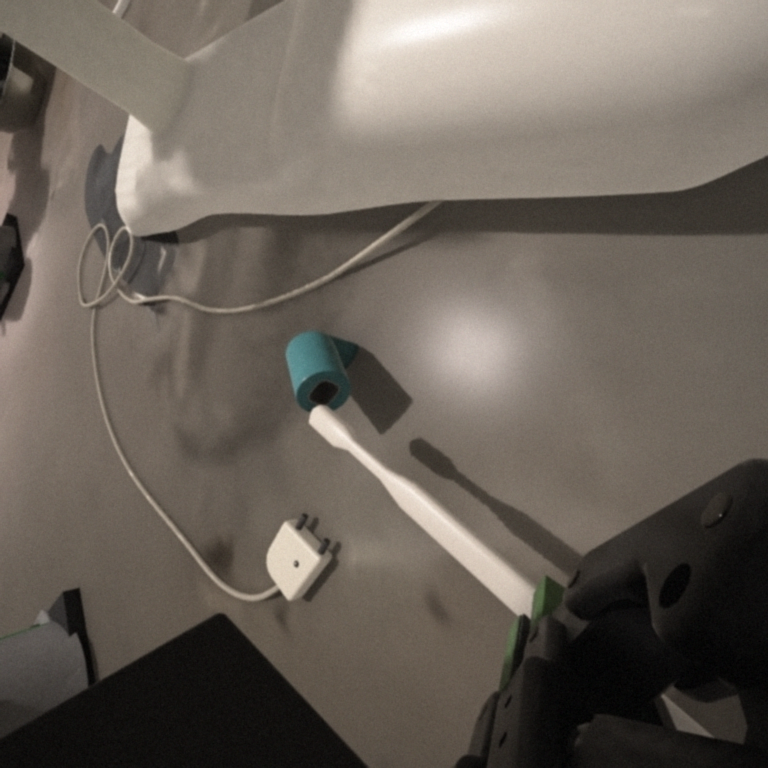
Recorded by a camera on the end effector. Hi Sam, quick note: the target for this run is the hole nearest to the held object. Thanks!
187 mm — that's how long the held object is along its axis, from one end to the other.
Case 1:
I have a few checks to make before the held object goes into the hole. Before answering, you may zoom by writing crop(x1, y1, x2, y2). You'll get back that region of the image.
crop(260, 360, 390, 490)
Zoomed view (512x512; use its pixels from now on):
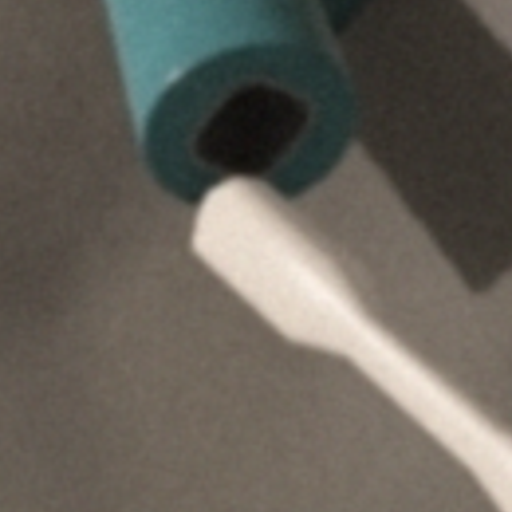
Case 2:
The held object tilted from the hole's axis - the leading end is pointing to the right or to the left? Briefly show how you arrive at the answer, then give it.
Leading end at (214, 202)
50 mm back along its center line: (463, 424)
If it were straight, that would be at (298, 506)
The difference has a component of 182.9 px to the right
At about 9.08 px/mm, that's 182.9 / 9.08 = 20.1 mm
Its rear end leans asin(20.1 / 50) = 24° that way, so its leading end points to the left
So: left
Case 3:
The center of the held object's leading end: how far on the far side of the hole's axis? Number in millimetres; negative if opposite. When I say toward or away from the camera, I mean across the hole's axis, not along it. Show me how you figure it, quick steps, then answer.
Leading end at (214, 202), hole at (252, 131)
Gap along the axis ≈ 15.4 mm
Pushed straight in, it lands at (194, 129)
Its miss has a component of 17.5 px nearer to the camera
Scale that way ≈ 5.42 px/mm
Offset = 17.5 / 5.42 = 3.2 mm
So: -3.2
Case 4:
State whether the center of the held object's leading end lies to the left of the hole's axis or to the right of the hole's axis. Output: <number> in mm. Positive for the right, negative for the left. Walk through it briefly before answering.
Leading end at (214, 202), hole at (252, 131)
Gap along the axis ≈ 15.4 mm
Pushed straight in, it lands at (194, 129)
Its miss has a component of 54.9 px to the left
Scale that way ≈ 7.26 px/mm
Offset = 54.9 / 7.26 = 7.6 mm
So: -7.6
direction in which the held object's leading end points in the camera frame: [-0.66, -0.46, 0.59]
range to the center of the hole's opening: 22.9 cm
